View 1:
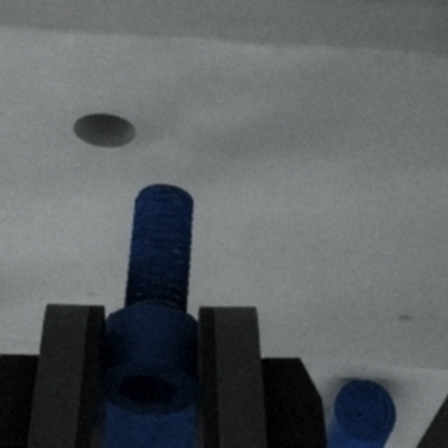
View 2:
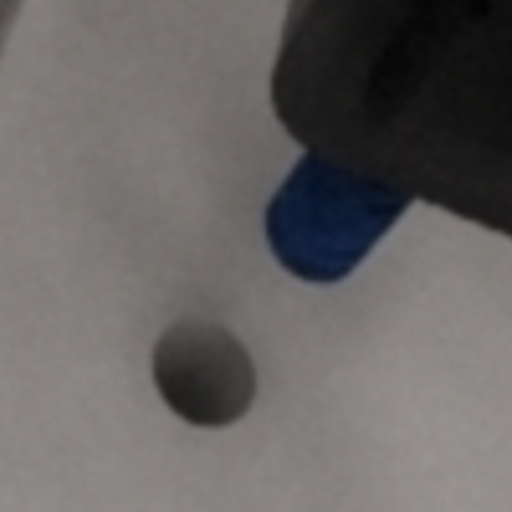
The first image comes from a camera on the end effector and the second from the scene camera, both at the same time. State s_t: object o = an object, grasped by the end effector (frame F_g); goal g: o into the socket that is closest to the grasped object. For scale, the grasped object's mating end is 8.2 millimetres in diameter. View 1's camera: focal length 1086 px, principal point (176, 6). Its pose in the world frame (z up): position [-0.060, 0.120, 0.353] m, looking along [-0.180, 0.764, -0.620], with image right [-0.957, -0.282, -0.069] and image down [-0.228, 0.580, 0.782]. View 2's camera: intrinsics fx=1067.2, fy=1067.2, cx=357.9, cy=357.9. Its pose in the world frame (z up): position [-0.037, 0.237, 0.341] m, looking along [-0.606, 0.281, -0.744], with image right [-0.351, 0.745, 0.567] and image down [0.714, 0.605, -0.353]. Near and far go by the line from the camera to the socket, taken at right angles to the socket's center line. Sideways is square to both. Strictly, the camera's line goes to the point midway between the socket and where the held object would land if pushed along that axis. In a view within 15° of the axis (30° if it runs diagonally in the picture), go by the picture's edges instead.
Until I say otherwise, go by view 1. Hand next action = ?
Tilt the object's back end 10 deg further from the camera, pivoting on its leading end. Move the object 9 mm to the left and 2 mm nearer to the camera. Then slide it straight in.
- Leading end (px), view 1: (164, 199)
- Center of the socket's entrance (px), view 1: (104, 131)
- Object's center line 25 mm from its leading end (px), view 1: (150, 362)
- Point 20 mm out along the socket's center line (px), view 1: (88, 261)
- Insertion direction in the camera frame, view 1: [0.07, -0.78, 0.62]
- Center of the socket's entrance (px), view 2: (206, 371)
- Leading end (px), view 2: (309, 239)
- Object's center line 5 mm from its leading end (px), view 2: (336, 204)
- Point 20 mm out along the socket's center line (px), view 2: (350, 263)
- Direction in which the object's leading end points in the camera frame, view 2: [-0.42, 0.42, 0.80]
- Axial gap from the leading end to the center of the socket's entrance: 9 mm
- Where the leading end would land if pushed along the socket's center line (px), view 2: (252, 285)
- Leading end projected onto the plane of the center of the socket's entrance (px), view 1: (169, 144)
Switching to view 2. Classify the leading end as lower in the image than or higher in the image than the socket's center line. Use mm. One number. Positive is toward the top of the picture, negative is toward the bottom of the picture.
3
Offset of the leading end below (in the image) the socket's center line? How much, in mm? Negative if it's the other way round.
-3
